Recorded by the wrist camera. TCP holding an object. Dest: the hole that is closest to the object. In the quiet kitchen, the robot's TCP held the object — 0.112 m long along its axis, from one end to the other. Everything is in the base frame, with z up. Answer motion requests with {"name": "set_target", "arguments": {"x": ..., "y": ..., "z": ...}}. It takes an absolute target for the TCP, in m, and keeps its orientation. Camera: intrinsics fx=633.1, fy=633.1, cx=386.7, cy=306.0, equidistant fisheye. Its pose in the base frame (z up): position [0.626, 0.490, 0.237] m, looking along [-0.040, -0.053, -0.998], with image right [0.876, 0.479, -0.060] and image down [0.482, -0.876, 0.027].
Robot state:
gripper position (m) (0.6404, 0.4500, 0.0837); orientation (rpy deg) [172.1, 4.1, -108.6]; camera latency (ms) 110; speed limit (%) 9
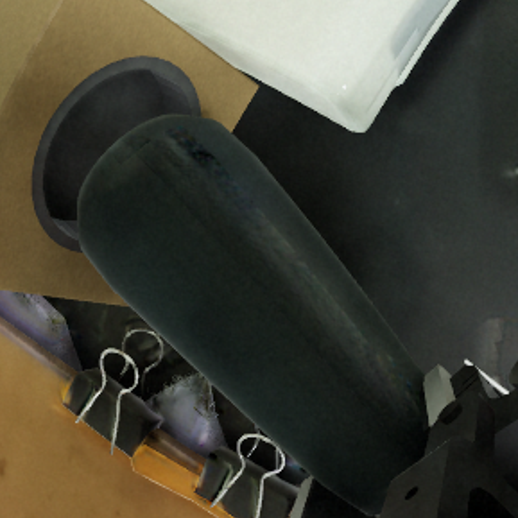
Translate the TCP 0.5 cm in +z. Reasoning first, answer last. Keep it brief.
Now at (0.6404, 0.4500, 0.0837)
Move by (0.0000, 0.0000, 0.0050)
x: 0.6404 + 0.0000 = 0.6404
y: 0.4500 + 0.0000 = 0.4500
z: 0.0837 + 0.0050 = 0.0887
Answer: {"name": "set_target", "arguments": {"x": 0.6404, "y": 0.4500, "z": 0.0887}}
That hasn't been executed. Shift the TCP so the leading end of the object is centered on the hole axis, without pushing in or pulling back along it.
{"name": "set_target", "arguments": {"x": 0.6405, "y": 0.4503, "z": 0.0836}}
